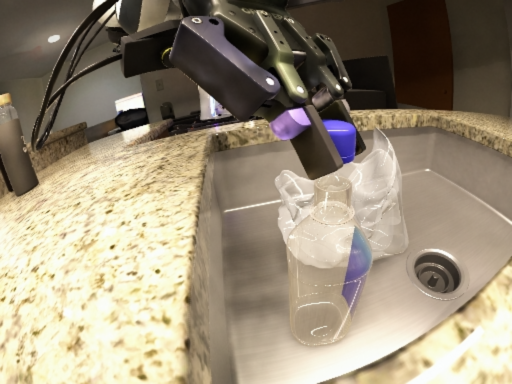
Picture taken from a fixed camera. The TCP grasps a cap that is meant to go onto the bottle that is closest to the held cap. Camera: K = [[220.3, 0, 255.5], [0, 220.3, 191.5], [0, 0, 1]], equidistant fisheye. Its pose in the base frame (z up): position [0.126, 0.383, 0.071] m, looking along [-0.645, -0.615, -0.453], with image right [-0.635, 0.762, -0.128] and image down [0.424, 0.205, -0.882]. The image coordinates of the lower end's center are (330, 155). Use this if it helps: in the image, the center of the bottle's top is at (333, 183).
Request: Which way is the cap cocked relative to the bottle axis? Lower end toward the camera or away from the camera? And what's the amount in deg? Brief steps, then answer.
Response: If it were straight, the cap would be seen about 71° from end-on
It's seen about 70° from end-on
Its top leans 71 - 70 = 1° toward the camera, so its lower end points away from the camera
Answer: away, 1°
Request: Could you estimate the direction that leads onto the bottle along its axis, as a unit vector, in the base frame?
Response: [0.00, 0.00, -1.00]
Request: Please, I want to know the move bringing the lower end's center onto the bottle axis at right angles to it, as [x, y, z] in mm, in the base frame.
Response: [0.7, 2.1, 0.0]
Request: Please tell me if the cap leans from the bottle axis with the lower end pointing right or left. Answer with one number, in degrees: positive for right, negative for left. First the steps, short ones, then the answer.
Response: Lower end at (330, 155)
10 mm back along its center line: (331, 139)
If it were straight, that would be at (330, 139)
The difference has a component of 1.0 px right
At about 1.64 px/mm, that's 1.0 / 1.64 = 0.6 mm
Its top leans asin(0.6 / 10) = 3° that way, so its lower end points left
Answer: -3
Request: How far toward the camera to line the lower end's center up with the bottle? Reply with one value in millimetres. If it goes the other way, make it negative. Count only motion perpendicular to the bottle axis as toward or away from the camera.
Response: 1.4
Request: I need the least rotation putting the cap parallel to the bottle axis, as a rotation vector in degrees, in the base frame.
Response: [4, 0, 0]
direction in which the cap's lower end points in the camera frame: [0.08, 0.86, 0.50]
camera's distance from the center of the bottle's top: 14.4 cm
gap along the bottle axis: 18.3 mm
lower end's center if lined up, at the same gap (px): (333, 156)
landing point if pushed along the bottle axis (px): (330, 182)
